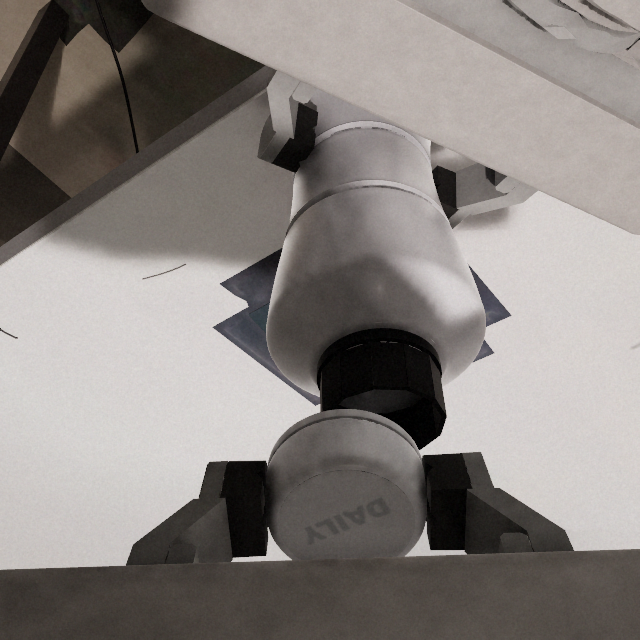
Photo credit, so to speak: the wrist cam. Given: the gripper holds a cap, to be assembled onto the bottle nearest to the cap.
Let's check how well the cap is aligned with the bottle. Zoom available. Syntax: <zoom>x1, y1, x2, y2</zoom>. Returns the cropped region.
<zoom>210, 310, 510, 610</zoom>
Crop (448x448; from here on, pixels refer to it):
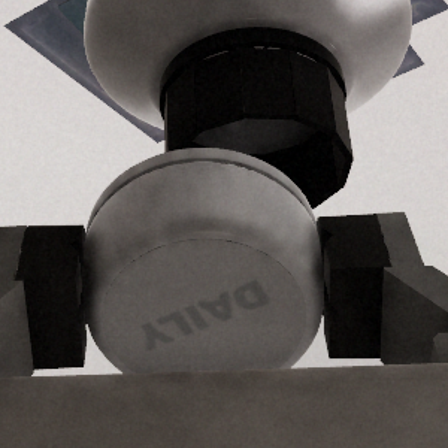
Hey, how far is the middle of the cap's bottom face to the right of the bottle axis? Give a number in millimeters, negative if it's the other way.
-10.8
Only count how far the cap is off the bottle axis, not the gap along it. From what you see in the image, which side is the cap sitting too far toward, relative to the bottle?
The left
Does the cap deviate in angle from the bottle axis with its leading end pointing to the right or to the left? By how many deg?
0°
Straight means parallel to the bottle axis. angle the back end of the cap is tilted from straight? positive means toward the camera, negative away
+19°
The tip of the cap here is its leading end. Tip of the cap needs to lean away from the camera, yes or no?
No
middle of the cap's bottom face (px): (201, 241)
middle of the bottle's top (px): (258, 170)
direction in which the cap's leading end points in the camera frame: [0.01, -0.47, 0.88]
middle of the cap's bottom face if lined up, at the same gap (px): (264, 240)
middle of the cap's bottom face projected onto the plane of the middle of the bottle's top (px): (198, 171)
